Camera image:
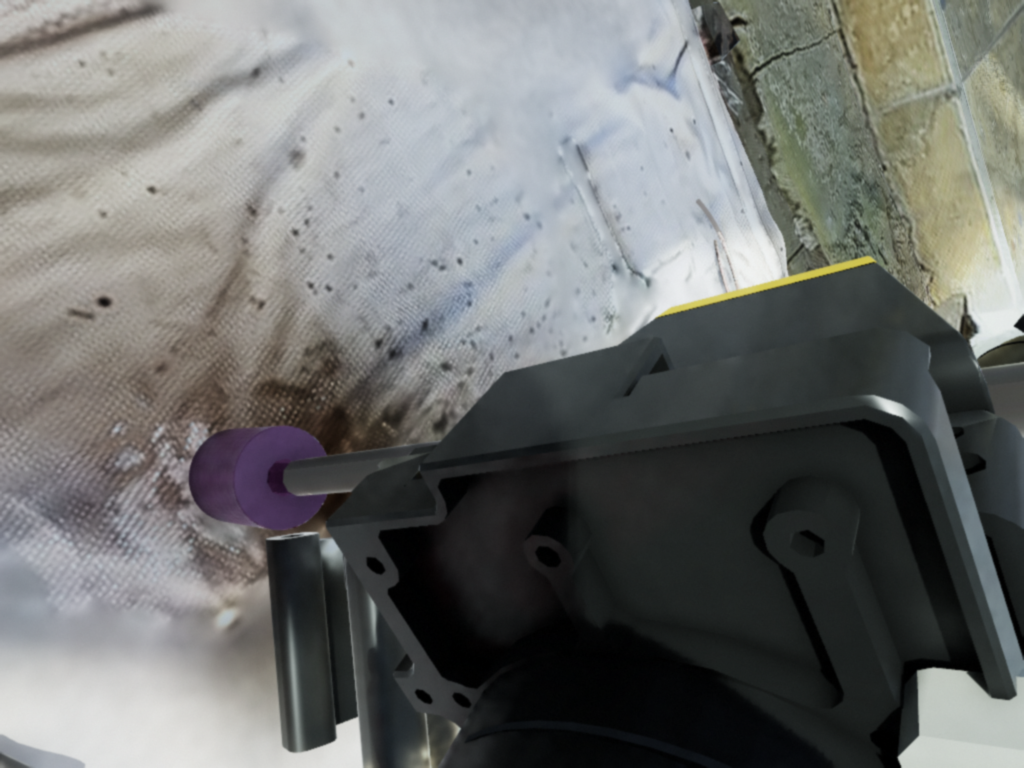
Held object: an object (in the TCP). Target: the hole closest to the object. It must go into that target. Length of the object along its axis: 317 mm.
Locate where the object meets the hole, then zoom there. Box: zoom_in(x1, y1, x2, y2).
zoom_in(200, 390, 350, 540)
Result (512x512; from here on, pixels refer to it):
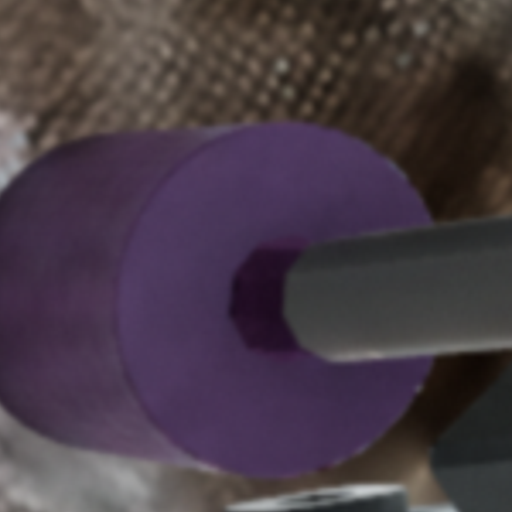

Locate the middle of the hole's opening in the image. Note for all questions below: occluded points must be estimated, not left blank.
(288, 298)

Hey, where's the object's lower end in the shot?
(327, 299)

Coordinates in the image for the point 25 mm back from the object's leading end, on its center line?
(483, 285)

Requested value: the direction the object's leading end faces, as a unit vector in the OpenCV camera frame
[-0.74, 0.13, 0.65]

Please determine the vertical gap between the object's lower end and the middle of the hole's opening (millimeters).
14 mm

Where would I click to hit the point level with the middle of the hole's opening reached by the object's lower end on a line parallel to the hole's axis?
(262, 296)

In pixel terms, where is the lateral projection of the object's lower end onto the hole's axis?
(354, 302)

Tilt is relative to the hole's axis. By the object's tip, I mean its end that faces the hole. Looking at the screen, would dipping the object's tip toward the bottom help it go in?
No

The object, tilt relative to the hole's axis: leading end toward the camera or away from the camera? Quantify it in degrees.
Toward, 6 deg

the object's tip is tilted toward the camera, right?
yes

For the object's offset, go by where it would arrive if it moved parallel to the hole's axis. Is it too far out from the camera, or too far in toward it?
Too far in toward the camera, 3 mm.

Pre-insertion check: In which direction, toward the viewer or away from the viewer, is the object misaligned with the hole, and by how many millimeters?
Toward the viewer, 3 mm
